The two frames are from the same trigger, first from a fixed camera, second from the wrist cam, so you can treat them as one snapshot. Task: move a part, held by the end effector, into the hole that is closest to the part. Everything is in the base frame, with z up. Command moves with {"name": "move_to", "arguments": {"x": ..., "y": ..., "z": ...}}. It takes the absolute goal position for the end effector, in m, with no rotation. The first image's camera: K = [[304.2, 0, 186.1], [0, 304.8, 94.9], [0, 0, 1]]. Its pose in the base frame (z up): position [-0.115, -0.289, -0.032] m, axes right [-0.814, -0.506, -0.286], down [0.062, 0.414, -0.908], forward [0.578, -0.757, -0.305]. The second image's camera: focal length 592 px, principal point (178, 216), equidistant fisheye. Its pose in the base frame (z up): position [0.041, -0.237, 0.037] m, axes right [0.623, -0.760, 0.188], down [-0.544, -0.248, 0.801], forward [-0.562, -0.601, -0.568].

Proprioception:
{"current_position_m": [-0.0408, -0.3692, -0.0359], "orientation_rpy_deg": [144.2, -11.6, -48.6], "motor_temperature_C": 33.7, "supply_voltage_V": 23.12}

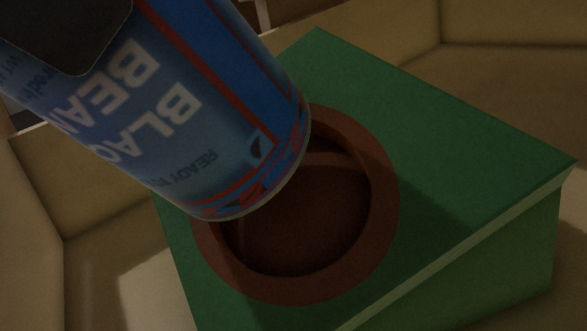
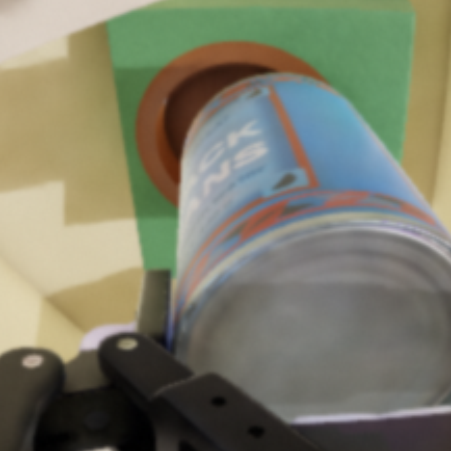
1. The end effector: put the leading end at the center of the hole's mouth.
{"name": "move_to", "arguments": {"x": -0.0553, "y": -0.3720, "z": -0.0599}}
